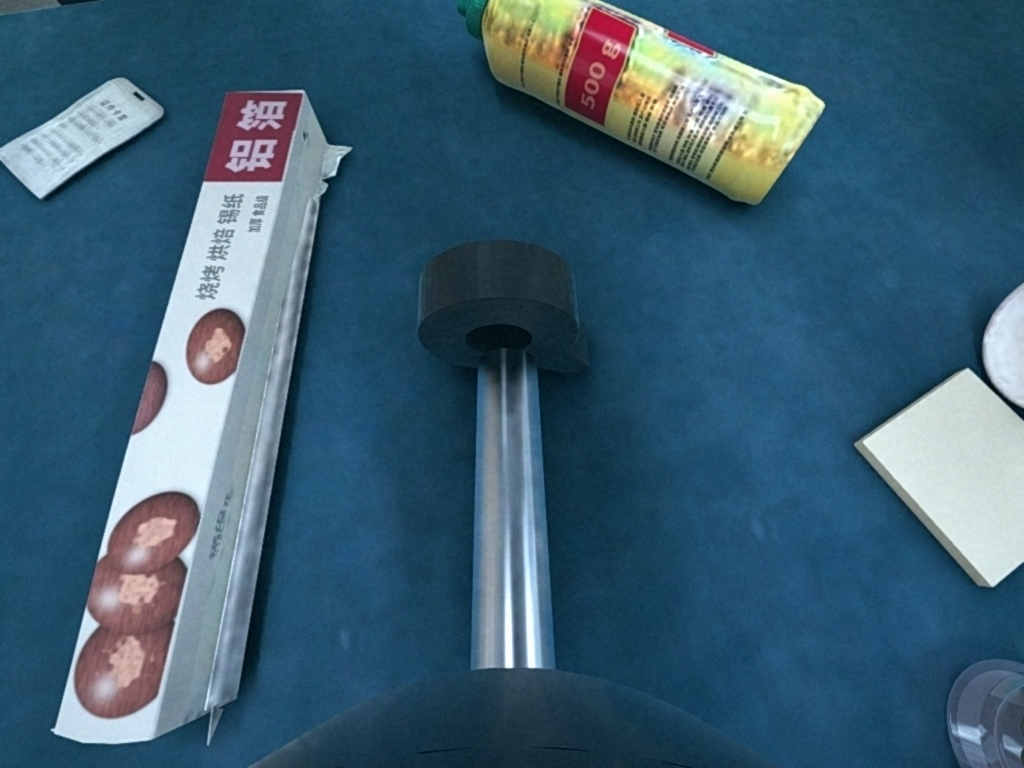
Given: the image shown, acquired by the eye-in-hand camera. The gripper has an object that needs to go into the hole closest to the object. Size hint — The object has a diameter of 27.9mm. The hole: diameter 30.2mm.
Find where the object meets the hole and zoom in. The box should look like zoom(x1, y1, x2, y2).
zoom(340, 270, 640, 570)
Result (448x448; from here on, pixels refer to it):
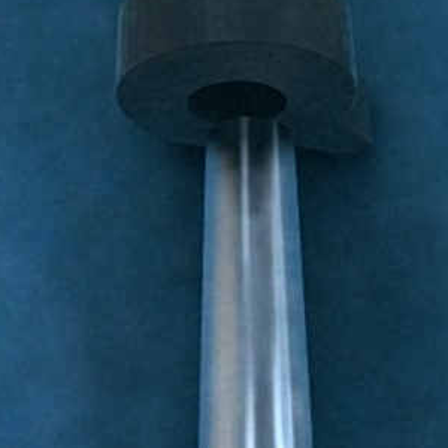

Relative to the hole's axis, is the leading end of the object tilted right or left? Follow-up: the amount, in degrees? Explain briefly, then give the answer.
Leading end at (250, 142)
50 mm back along its center line: (252, 288)
If it were straight, that would be at (254, 299)
The difference has a component of 2.0 px left
At about 3.48 px/mm, that's 2.0 / 3.48 = 0.6 mm
Its rear end leans asin(0.6 / 50) = 1° that way, so its leading end points right
=> 1° right

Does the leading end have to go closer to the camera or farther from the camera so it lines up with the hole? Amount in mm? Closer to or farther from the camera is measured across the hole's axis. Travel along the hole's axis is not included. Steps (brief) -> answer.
Leading end at (250, 142), hole at (237, 104)
Gap along the axis ≈ 5.7 mm
Pushed straight in, it lands at (249, 125)
Its miss has a component of 21.5 px farther from the camera
Scale that way ≈ 1.34 px/mm
Offset = 21.5 / 1.34 = 16.0 mm
=> 16.0 mm closer

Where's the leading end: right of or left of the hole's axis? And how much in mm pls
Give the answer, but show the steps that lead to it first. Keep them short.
Leading end at (250, 142), hole at (237, 104)
Gap along the axis ≈ 5.7 mm
Pushed straight in, it lands at (249, 125)
Its miss has a component of 11.9 px right
Scale that way ≈ 3.21 px/mm
Offset = 11.9 / 3.21 = 3.7 mm
=> 3.7 mm right

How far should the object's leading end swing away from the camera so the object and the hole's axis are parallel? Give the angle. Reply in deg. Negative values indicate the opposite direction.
-13

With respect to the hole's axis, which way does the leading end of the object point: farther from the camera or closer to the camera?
farther
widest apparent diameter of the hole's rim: 101 px
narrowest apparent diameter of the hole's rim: 43 px
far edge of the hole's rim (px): (238, 124)
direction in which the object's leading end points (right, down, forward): [-0.02, -0.84, 0.54]
